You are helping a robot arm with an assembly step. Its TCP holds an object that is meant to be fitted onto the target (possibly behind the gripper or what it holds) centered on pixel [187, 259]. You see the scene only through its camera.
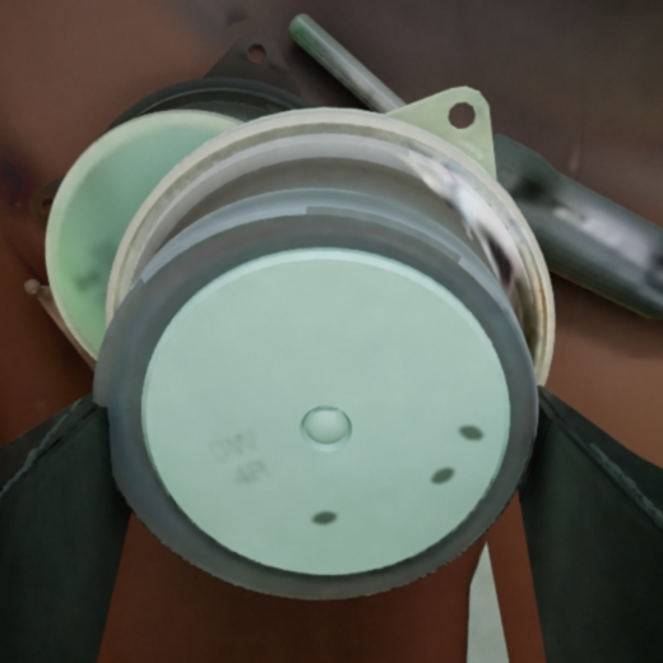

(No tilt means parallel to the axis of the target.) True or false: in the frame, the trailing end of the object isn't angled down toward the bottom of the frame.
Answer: False
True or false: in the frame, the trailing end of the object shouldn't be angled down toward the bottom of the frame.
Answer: True
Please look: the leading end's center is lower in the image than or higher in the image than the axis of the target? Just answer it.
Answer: Lower
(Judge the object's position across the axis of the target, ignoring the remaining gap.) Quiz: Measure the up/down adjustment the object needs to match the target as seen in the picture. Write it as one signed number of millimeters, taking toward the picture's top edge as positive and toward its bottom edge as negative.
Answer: +10.2 mm
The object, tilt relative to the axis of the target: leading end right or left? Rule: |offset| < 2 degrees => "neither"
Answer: neither
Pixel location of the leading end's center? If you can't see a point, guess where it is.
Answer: [332, 328]
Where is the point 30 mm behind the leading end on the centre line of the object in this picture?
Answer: [325, 409]
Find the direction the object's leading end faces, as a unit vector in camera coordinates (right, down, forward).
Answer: [-0.01, -0.42, 0.91]
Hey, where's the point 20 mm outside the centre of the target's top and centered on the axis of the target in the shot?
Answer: [164, 270]
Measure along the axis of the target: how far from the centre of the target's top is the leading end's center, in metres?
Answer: Hard to tell when looking along the axis: about 0.0090 to 0.0280 m. A side view would settle it.
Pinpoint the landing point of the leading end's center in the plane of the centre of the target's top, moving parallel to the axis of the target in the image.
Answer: [336, 312]
